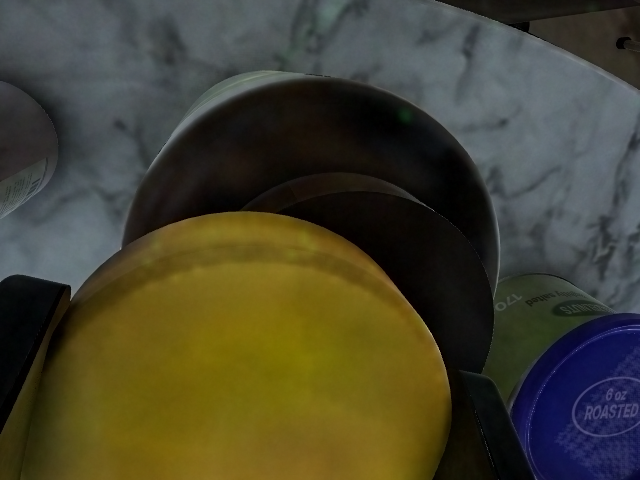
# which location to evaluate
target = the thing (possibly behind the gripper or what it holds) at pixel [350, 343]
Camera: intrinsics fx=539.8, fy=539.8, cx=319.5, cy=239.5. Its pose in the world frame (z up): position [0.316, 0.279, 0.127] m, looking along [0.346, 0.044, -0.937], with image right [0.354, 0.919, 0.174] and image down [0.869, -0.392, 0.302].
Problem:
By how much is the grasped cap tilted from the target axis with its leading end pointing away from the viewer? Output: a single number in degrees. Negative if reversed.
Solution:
-1
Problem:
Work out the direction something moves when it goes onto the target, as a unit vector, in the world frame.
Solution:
[0.00, 0.00, -1.00]
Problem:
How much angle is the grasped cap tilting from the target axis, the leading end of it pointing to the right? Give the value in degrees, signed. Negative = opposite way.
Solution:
0
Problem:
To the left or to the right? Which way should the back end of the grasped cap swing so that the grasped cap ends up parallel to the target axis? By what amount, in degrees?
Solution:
0°
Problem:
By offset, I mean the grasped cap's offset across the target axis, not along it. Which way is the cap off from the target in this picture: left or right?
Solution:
left
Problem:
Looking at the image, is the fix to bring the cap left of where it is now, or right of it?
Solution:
The fix is to bring it right.
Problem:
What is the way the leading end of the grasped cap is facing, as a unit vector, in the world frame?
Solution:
[-0.01, 0.00, -1.00]
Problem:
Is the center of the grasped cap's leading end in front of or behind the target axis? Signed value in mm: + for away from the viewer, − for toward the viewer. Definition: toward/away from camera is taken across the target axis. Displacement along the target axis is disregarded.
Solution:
0.7
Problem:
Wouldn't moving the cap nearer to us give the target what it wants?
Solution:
Yes
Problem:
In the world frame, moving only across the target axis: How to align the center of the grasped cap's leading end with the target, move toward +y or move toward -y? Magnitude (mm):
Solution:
17.5 mm +y
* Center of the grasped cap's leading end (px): [242, 387]
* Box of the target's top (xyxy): [191, 191, 494, 471]
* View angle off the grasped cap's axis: 33°
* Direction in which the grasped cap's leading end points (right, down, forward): [-0.18, -0.31, 0.93]
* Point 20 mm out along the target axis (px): [386, 421]
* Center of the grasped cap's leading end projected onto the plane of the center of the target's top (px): [242, 377]
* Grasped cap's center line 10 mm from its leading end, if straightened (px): [245, 429]
